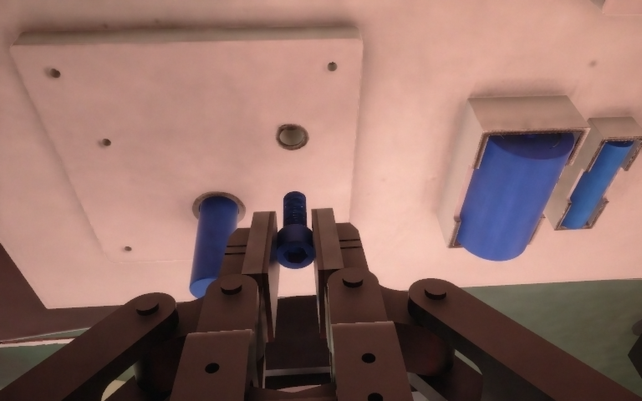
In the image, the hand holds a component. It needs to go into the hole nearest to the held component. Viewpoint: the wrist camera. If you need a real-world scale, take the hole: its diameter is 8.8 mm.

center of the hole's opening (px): [291, 137]
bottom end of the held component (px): [294, 199]
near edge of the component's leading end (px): [294, 190]
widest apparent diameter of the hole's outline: 23 px
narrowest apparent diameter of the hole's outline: 19 px
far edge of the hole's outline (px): [292, 146]
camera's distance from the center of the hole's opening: 18.7 cm
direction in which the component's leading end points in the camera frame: [-0.05, -0.63, 0.78]
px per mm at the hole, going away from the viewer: 2.1
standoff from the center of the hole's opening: 23.3 mm
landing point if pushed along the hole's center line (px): [292, 156]

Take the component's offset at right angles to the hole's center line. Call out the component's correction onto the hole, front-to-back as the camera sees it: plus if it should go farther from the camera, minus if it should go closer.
-9.5 mm

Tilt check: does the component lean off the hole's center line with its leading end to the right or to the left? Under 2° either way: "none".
none

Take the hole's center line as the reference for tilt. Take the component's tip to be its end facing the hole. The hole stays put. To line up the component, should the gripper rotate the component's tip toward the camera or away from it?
Rotate the tip 7° toward the camera.

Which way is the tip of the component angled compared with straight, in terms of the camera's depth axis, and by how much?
Away from the camera, 7°
